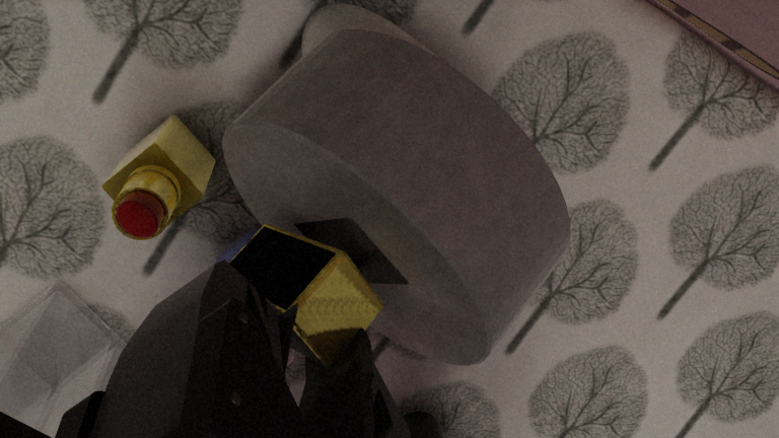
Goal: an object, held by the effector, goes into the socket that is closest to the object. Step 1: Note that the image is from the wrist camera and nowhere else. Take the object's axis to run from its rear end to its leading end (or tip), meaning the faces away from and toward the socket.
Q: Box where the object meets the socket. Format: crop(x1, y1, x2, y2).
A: crop(250, 110, 500, 360)
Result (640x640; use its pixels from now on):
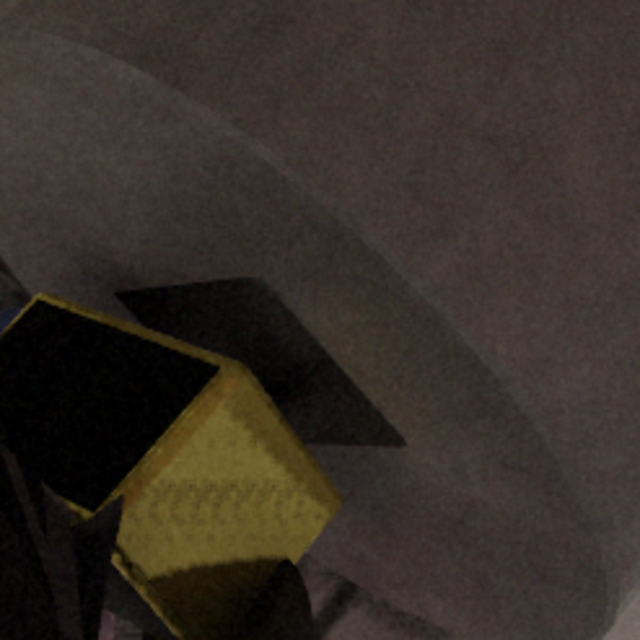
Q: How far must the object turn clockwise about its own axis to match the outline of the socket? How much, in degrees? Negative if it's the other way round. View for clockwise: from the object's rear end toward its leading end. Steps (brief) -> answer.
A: Across its leading end, its midline runs from [140, 319] to [245, 457]
Matched to the socket, that would run from [122, 316] to [263, 462]
So it's rolled about 19° clockwise
So: -19
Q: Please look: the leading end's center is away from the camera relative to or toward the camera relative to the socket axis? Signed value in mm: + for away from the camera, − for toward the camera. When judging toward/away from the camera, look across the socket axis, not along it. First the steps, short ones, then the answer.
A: Leading end at [194, 390], socket at [253, 365]
Gap along the axis ≈ 5.2 mm
Pushed straight in, it lands at [227, 353]
Its miss has a component of 8.3 px away from the camera
Scale that way ≈ 3.15 px/mm
Offset = 8.3 / 3.15 = 2.6 mm
So: 2.6
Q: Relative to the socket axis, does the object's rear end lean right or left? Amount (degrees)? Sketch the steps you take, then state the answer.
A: Leading end at [194, 390]
10 mm back along its center line: [129, 464]
If it were straight, that would be at [128, 462]
The difference has a component of 1.4 px right
At about 10.18 px/mm, that's 1.4 / 10.18 = 0.1 mm
Its rear end leans asin(0.1 / 10) = 1° that way, so its leading end points left
So: Right, 1°
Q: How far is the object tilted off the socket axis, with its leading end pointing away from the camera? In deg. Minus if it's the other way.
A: -1
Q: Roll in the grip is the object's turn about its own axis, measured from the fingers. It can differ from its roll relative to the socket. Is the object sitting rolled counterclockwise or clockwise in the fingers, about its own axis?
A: Clockwise
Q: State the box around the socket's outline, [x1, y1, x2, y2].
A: [112, 275, 411, 447]
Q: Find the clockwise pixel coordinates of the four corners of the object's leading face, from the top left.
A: [45, 285], [247, 358], [352, 502], [149, 417]
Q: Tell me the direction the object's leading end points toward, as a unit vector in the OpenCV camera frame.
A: [0.61, -0.71, 0.35]
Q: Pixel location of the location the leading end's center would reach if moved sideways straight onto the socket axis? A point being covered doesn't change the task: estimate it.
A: [220, 403]
